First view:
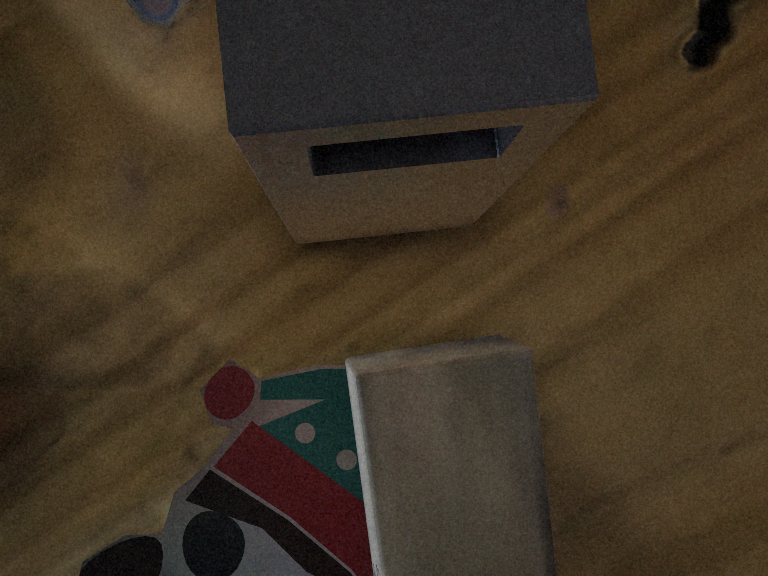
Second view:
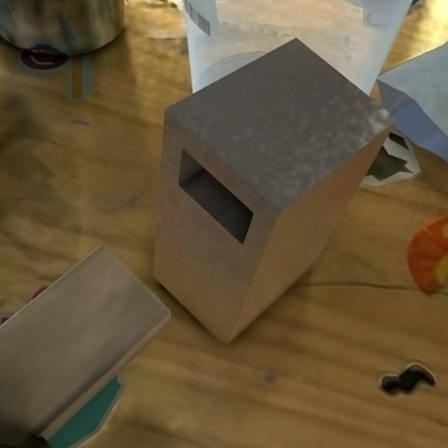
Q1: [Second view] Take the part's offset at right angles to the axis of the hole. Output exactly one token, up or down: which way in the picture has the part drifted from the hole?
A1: down
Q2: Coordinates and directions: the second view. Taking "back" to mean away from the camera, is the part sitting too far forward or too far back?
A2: too far back
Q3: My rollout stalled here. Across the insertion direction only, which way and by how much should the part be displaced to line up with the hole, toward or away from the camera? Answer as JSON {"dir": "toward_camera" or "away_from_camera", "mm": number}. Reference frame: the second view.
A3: {"dir": "toward_camera", "mm": 13.2}
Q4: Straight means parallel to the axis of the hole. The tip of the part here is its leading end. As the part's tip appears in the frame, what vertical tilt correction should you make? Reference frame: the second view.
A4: Tip tilted down
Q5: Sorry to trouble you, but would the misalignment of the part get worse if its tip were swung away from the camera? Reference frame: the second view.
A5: No
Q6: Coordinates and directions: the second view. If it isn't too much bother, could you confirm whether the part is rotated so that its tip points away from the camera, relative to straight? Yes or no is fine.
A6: No
